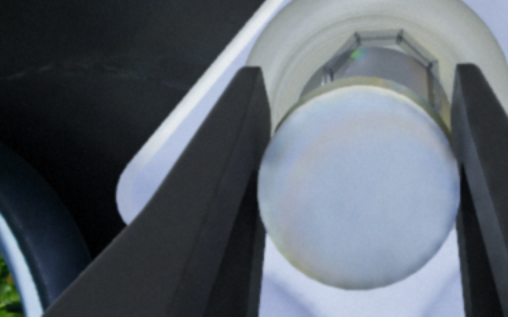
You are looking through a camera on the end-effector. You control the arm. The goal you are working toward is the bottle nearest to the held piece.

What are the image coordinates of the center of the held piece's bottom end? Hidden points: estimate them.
(362, 172)
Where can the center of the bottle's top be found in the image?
(382, 87)
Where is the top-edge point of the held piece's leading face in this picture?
(362, 76)
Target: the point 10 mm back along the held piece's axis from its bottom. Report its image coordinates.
(360, 181)
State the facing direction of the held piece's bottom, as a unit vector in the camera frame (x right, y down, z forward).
[-0.02, 0.03, 1.00]
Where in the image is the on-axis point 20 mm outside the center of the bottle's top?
(384, 77)
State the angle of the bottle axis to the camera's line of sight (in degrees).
5
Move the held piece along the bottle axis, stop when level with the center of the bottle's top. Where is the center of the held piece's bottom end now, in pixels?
(363, 168)
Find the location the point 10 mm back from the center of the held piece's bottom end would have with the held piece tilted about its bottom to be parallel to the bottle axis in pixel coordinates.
(361, 175)
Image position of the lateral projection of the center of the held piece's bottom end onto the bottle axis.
(384, 76)
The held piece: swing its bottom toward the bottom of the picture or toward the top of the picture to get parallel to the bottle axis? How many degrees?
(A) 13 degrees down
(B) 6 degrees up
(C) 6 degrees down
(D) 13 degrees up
C
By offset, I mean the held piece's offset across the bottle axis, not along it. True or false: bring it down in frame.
False
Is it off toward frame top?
No
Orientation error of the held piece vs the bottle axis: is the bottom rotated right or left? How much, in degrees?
1 degree right
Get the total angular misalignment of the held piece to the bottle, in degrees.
6
